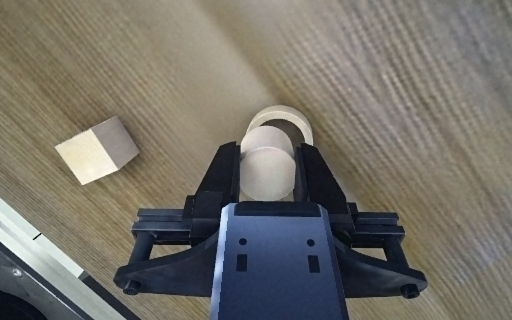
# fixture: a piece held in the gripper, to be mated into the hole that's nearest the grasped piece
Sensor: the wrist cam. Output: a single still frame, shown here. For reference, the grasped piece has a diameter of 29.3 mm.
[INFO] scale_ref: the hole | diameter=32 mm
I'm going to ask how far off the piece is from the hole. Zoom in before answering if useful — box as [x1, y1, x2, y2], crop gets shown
[180, 70, 330, 220]
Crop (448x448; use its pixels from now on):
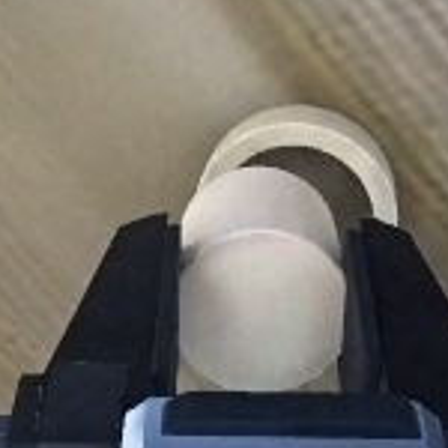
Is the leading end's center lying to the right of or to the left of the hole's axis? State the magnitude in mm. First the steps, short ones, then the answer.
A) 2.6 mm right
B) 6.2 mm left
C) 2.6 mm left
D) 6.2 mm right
Leading end at (257, 240), hole at (293, 223)
Gap along the axis ≈ 16.5 mm
Pushed straight in, it lands at (265, 210)
Its miss has a component of 30.5 px to the left
Scale that way ≈ 4.91 px/mm
Offset = 30.5 / 4.91 = 6.2 mm
Answer: B
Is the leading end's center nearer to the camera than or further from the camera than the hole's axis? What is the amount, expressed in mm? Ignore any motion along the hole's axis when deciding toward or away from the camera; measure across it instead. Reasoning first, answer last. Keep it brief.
Leading end at (257, 240), hole at (293, 223)
Gap along the axis ≈ 16.5 mm
Pushed straight in, it lands at (265, 210)
Its miss has a component of 7.3 px nearer to the camera
Scale that way ≈ 4.59 px/mm
Offset = 7.3 / 4.59 = 1.6 mm
Answer: Nearer, 1.6 mm
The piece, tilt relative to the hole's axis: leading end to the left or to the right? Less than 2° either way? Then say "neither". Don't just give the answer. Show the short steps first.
Leading end at (257, 240)
30 mm back along its center line: (260, 313)
If it were straight, that would be at (238, 312)
The difference has a component of 22.3 px to the right
At about 6.34 px/mm, that's 22.3 / 6.34 = 3.5 mm
Its rear end leans asin(3.5 / 30) = 7° that way, so its leading end points to the left
Answer: Left
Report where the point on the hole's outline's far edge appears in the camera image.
(277, 294)
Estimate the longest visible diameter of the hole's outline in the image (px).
161 px
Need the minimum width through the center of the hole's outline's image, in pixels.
149 px
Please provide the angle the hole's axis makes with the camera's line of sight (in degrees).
21°
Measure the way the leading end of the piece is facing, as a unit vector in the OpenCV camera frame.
[0.01, -0.41, 0.91]
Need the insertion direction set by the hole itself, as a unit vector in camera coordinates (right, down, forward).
[0.13, -0.40, 0.91]
